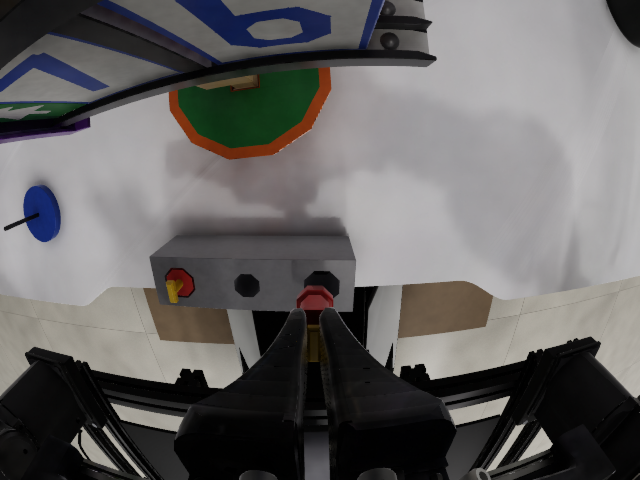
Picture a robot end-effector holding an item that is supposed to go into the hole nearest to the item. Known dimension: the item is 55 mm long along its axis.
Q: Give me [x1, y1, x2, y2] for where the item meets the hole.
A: [230, 240, 450, 460]
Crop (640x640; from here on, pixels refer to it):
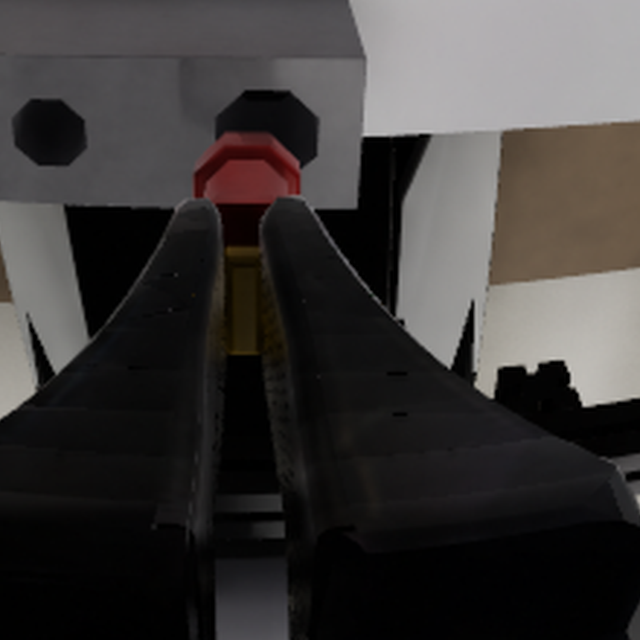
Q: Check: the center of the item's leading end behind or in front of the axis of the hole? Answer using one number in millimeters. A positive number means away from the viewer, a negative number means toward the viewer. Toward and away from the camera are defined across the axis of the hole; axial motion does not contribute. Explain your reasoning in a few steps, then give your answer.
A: Leading end at (247, 180), hole at (266, 137)
Gap along the axis ≈ 20.7 mm
Pushed straight in, it lands at (247, 129)
Its miss has a component of 8.0 px toward the viewer
Scale that way ≈ 4.25 px/mm
Offset = 8.0 / 4.25 = 1.9 mm
Final answer: -1.9
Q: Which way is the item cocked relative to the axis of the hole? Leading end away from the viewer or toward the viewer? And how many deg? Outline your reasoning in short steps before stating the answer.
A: If it were straight, the item would be seen about 31° from end-on
It's seen about 18° from end-on
Its tail end leans 31 - 18 = 13° toward the viewer, so its leading end points away from the viewer
Final answer: away, 13°
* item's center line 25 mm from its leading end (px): (246, 228)
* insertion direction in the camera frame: [-0.01, -0.33, 0.94]
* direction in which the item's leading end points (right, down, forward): [-0.01, -0.11, 0.99]
